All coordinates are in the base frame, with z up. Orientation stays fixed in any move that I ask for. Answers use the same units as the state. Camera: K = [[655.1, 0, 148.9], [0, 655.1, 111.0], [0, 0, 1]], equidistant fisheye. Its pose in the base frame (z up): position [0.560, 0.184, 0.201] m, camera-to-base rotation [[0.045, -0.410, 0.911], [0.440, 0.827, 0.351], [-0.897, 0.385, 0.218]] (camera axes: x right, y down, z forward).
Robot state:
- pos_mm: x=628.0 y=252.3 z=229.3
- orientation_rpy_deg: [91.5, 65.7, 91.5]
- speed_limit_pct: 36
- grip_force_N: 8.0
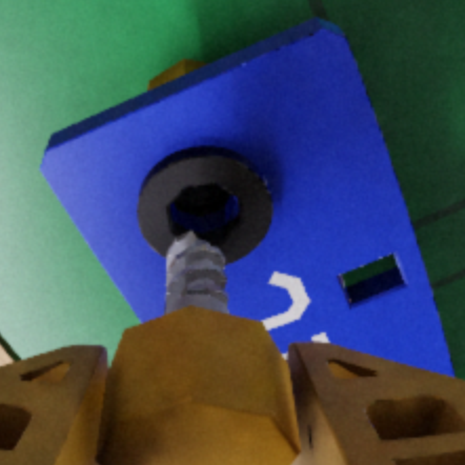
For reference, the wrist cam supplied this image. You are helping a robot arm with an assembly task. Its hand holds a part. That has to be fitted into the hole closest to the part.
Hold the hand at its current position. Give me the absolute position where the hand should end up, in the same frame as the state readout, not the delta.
x=628.0 y=252.3 z=229.3

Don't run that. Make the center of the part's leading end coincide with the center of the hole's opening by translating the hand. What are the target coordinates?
x=630.5 y=247.6 z=225.4
